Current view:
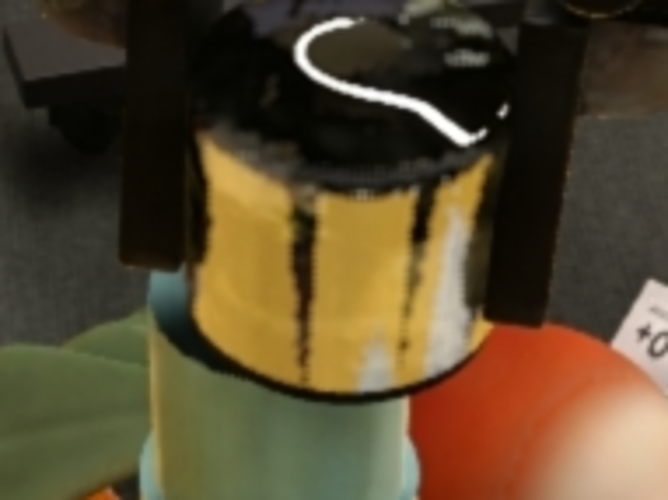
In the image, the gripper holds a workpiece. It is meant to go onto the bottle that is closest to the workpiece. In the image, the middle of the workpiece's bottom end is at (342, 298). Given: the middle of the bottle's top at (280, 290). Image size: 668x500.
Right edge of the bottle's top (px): (415, 294)
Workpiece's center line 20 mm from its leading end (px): (347, 166)
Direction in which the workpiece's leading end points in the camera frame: [-0.02, 0.70, 0.71]
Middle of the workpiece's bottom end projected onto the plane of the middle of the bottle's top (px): (341, 315)
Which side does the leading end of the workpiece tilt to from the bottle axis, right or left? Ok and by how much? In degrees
0.0°
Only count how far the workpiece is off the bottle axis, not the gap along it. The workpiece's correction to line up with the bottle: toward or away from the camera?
Away
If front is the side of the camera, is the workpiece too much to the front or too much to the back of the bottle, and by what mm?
Too much to the front, 4.2 mm.
